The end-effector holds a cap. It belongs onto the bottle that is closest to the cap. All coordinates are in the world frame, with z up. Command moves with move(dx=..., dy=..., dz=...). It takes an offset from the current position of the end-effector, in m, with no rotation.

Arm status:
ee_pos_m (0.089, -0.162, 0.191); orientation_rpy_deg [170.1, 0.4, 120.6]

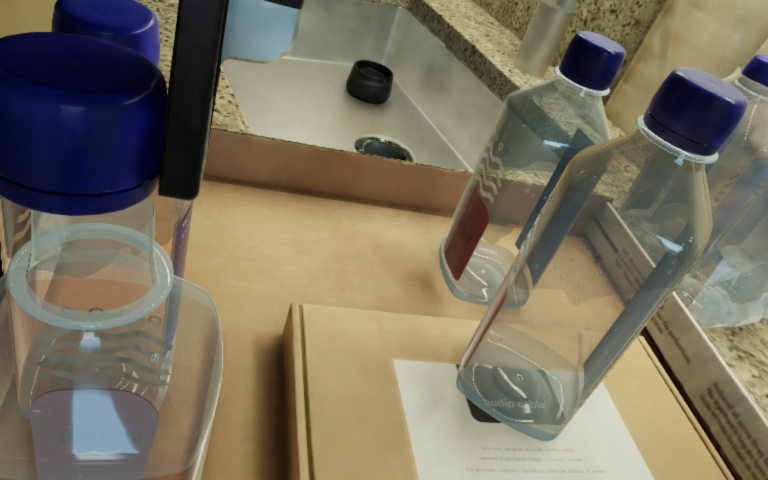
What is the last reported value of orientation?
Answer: [170.1, 0.4, 120.6]
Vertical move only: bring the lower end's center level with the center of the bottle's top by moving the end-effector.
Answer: move(dx=0.000, dy=0.000, dz=-0.010)
